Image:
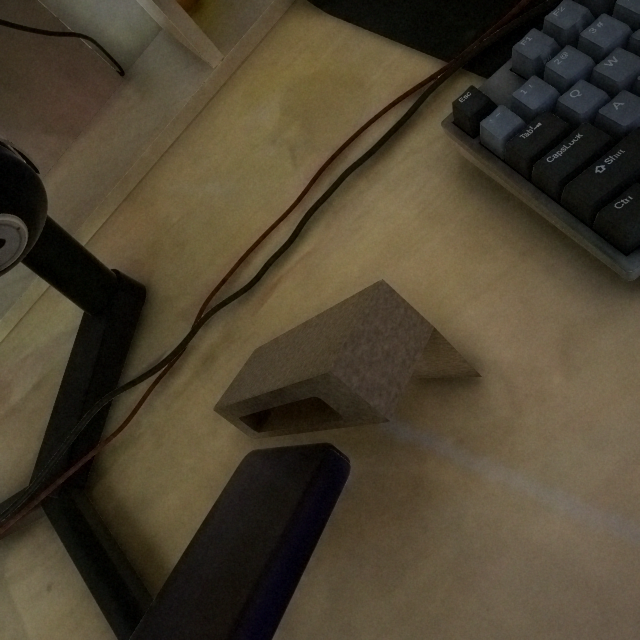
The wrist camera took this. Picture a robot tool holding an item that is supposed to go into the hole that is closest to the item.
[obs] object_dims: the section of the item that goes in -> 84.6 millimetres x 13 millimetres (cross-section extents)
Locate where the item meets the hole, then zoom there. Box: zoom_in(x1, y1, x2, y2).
zoom_in(100, 280, 460, 640)
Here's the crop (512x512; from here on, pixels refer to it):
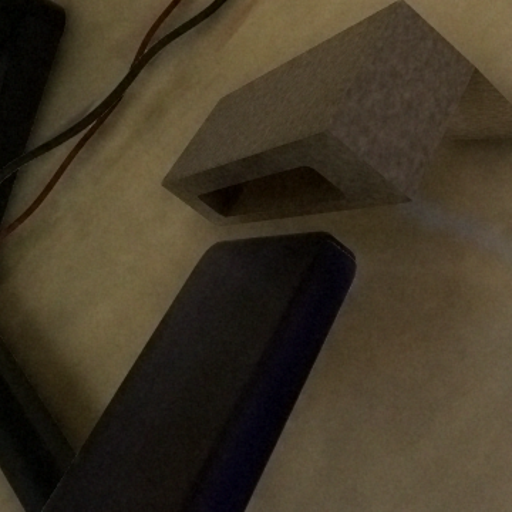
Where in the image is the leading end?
(276, 243)
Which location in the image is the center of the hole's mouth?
(258, 195)
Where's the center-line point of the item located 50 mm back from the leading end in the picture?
(184, 407)
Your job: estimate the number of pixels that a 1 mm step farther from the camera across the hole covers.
1.0
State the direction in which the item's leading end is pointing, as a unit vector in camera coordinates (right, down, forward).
[0.46, -0.73, 0.51]
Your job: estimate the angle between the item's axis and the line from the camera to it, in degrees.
74°
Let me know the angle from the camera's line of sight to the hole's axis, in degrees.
72°
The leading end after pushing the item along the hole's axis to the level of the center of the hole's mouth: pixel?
(290, 218)
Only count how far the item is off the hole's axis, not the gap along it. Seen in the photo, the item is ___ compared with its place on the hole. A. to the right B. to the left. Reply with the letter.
A
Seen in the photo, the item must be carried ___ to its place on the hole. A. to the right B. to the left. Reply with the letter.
B
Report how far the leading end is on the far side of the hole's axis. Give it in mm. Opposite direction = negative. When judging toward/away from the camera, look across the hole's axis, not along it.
2
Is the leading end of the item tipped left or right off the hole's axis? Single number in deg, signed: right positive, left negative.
-1
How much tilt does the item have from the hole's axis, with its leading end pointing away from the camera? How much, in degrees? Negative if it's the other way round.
1
